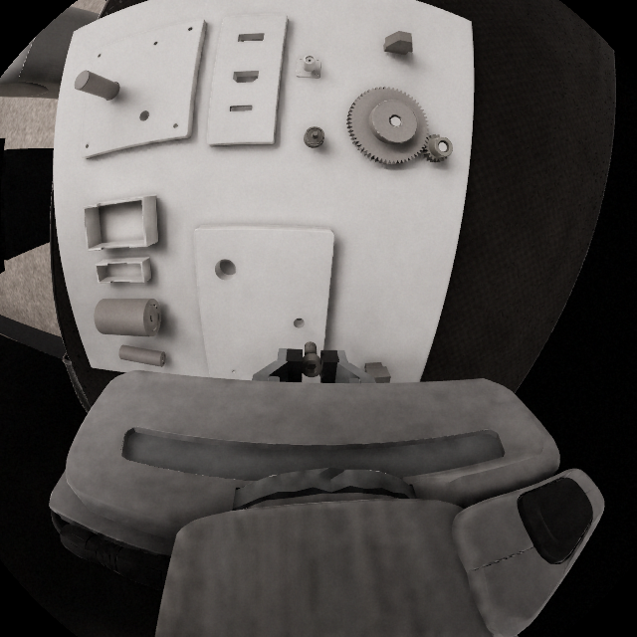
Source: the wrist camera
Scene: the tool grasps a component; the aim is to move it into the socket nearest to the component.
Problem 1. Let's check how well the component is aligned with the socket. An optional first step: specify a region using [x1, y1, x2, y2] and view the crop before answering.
[250, 310, 350, 410]
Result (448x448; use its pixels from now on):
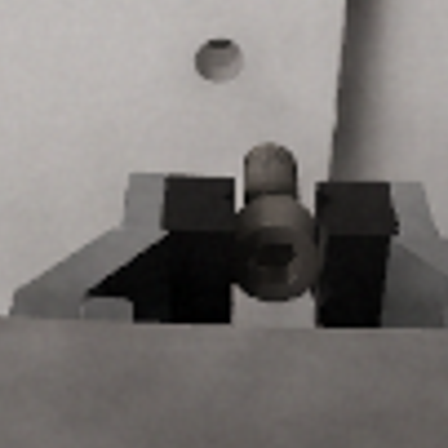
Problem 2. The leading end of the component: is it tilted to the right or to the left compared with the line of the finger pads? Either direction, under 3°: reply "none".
none
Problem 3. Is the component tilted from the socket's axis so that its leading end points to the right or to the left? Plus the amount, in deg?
1° right
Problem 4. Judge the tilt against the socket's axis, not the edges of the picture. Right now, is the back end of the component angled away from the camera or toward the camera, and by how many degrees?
Toward the camera, 4 degrees
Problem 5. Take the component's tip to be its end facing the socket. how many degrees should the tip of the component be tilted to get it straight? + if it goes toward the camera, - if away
+4°
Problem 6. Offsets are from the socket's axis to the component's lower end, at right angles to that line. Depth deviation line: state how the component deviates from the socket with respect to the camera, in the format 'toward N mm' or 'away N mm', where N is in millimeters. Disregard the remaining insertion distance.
toward 2.5 mm
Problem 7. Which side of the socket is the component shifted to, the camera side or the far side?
The camera side, 2.5 mm.
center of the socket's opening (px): (219, 61)
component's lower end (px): (270, 164)
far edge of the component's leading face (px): (271, 188)
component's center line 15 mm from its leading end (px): (272, 214)
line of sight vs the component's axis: 28°
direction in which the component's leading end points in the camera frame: [-0.05, -0.38, 0.92]
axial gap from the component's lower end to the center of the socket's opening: 39.7 mm
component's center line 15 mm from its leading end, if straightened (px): (275, 220)
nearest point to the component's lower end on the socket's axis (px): (222, 181)
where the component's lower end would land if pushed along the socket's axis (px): (259, 47)
